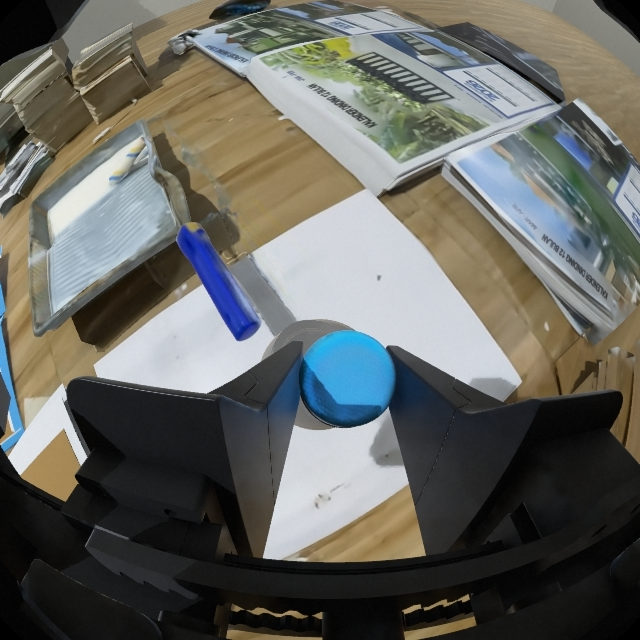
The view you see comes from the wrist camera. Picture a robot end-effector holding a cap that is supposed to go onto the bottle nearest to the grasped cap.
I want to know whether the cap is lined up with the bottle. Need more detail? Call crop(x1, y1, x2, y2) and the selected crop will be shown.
crop(220, 260, 460, 500)
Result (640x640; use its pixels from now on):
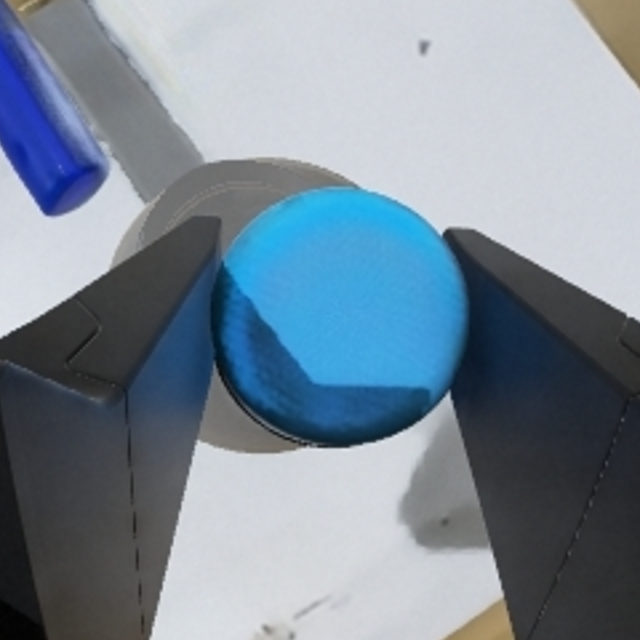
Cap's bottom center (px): [329, 330]
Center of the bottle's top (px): [233, 246]
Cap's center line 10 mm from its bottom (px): [339, 319]
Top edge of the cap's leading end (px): [326, 215]
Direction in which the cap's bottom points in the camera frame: [-0.05, 0.34, 0.94]
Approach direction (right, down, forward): [0.03, 0.28, 0.96]

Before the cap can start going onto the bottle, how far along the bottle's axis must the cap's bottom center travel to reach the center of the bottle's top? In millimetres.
Can't tell exactly from nearly end-on: probably 0 to 5 mm. A side view would help.
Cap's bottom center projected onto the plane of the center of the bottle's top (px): [328, 332]

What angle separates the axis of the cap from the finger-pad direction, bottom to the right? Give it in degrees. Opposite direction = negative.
-1

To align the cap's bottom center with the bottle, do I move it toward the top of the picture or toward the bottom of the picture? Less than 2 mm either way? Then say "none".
Up

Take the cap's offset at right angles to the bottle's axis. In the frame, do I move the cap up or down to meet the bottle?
up

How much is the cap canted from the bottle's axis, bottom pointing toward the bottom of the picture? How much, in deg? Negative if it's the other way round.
+3

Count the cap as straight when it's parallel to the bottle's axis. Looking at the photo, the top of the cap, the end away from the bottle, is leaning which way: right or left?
right

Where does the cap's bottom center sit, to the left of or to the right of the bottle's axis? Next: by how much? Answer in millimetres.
13 mm right
